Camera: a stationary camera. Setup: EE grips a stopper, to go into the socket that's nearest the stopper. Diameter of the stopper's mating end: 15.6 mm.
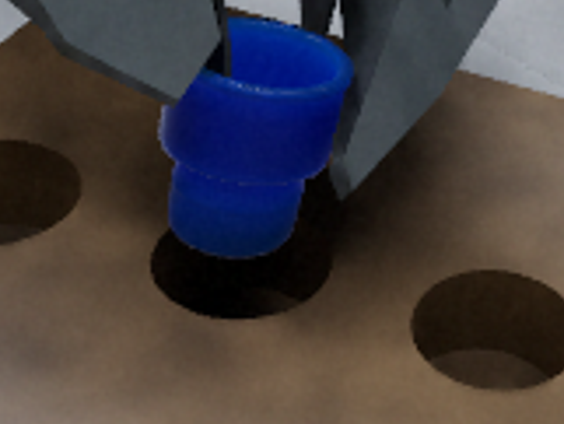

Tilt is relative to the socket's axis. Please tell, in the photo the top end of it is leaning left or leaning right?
right

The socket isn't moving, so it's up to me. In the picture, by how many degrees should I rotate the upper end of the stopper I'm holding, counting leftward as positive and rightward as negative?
7.0°

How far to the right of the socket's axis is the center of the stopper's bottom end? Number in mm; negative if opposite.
-1.5

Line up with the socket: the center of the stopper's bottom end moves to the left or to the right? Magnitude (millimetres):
1.5 mm right

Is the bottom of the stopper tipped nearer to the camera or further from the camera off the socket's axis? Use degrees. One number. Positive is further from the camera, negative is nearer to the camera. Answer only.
-9.0

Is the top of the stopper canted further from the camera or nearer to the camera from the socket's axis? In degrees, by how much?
9.0° further

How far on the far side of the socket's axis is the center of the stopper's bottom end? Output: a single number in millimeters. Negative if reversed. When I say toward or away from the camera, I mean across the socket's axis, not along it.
-1.0

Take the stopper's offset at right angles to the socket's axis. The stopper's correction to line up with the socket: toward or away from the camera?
Away

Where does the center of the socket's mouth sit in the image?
(243, 259)

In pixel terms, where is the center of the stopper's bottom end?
(229, 231)

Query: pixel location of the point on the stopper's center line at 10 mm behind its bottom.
(246, 142)

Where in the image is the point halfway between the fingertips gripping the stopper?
(250, 163)

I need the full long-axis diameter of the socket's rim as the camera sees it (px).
181

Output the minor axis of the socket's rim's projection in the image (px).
114

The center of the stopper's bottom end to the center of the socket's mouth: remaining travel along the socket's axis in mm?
4.6 mm

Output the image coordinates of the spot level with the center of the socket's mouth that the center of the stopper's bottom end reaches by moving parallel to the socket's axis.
(227, 265)
